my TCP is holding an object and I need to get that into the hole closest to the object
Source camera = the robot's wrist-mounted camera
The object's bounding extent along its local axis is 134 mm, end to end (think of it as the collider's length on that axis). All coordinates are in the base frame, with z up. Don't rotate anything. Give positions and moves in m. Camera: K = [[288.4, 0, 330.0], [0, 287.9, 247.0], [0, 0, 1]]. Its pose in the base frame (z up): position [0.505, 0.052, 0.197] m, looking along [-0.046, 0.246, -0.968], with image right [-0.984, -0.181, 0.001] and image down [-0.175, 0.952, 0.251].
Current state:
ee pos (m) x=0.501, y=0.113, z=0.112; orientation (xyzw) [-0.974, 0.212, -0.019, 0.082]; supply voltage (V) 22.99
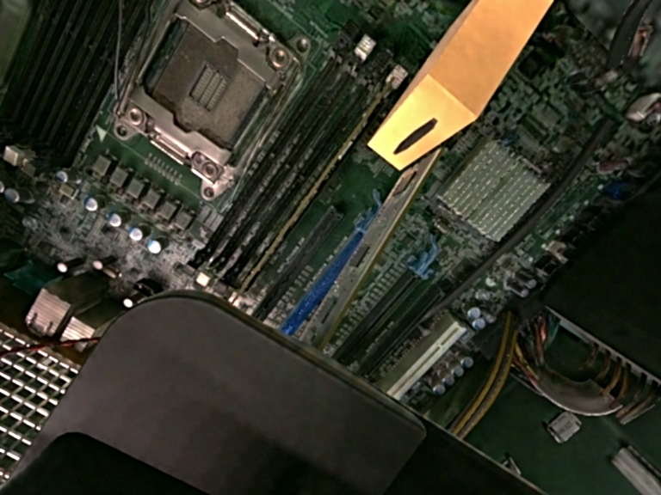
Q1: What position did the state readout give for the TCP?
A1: x=0.501, y=0.113, z=0.112
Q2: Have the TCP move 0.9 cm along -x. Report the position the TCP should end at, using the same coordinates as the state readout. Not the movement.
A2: x=0.492, y=0.113, z=0.112
